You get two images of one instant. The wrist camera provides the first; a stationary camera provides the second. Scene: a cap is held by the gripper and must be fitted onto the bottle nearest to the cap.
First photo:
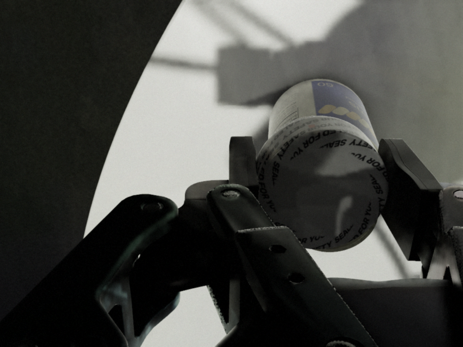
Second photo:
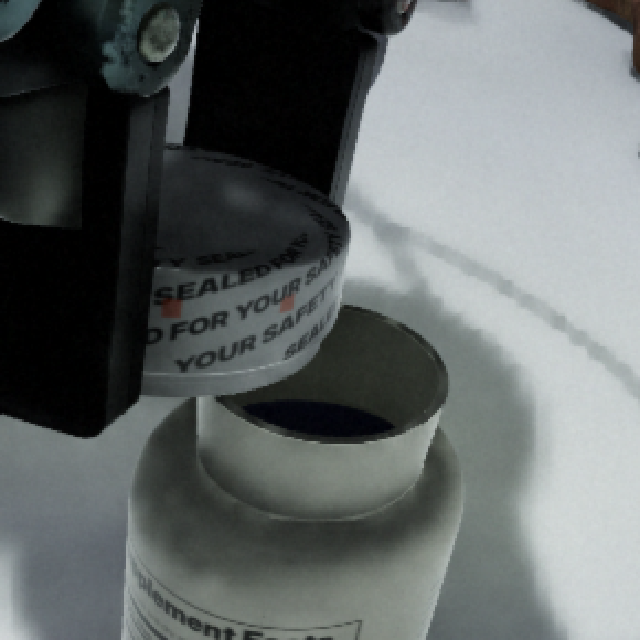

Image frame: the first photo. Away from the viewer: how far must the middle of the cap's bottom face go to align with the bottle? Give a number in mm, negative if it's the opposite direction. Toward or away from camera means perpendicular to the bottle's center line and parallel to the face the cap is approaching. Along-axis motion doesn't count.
20
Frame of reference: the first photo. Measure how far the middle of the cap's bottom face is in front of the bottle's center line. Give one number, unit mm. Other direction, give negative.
20
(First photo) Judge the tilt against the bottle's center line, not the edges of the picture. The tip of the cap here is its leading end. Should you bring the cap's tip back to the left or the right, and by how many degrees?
The right, 6.3°
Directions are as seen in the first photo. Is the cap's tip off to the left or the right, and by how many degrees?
The left, 6.3°
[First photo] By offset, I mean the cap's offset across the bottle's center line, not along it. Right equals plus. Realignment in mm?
4 mm
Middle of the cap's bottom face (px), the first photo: (313, 169)
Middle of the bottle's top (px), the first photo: (330, 213)
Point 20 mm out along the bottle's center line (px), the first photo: (335, 247)
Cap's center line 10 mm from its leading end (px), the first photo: (318, 182)
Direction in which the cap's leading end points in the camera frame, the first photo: [-0.02, -0.42, 0.91]
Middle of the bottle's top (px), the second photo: (330, 364)
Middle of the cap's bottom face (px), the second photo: (167, 321)
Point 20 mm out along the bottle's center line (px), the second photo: (353, 242)
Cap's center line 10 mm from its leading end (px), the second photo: (173, 251)
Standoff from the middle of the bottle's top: 4 mm
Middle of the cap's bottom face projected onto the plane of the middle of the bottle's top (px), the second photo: (165, 344)
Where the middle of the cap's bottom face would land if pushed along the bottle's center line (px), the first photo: (312, 164)
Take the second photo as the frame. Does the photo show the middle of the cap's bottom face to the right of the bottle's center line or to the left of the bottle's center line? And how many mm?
20 mm left
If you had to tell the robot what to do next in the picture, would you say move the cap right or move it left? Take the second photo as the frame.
I'd say move it right.
